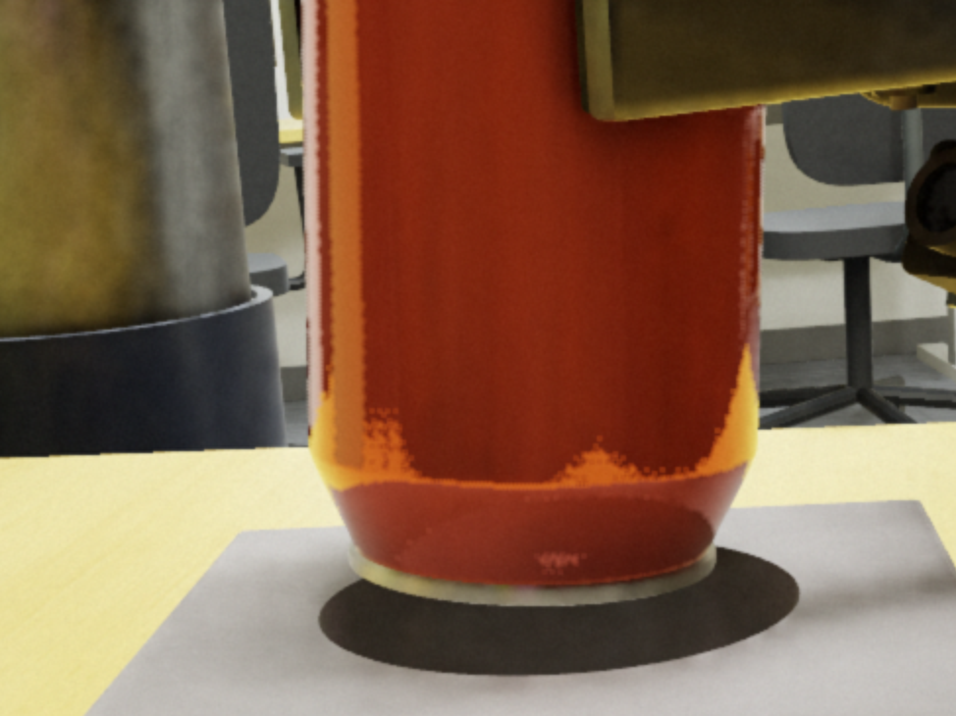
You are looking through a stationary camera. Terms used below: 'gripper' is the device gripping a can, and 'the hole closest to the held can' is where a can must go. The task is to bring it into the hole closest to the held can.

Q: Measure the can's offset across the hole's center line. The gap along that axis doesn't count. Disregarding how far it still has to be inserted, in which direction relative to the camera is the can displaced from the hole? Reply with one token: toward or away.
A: away
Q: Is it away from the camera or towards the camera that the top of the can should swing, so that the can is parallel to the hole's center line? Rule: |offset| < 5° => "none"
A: none
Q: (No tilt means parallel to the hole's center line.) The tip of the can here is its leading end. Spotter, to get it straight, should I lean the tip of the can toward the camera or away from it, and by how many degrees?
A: Away from the camera, 2°
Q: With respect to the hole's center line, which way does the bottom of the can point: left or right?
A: left
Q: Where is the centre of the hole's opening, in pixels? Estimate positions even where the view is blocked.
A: (556, 598)
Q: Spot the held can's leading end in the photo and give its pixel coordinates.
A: (531, 560)
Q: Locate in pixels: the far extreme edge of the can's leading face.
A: (529, 521)
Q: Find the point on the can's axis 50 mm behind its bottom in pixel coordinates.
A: (531, 216)
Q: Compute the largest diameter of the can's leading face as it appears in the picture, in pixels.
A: 366 px
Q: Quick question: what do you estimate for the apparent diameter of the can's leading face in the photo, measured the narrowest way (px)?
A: 86 px
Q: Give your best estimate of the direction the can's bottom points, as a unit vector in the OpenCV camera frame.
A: [0.01, 0.98, 0.18]
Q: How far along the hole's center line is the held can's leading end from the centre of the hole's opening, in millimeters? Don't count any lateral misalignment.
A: 3.0 mm
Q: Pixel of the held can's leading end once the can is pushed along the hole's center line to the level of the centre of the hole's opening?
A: (532, 580)
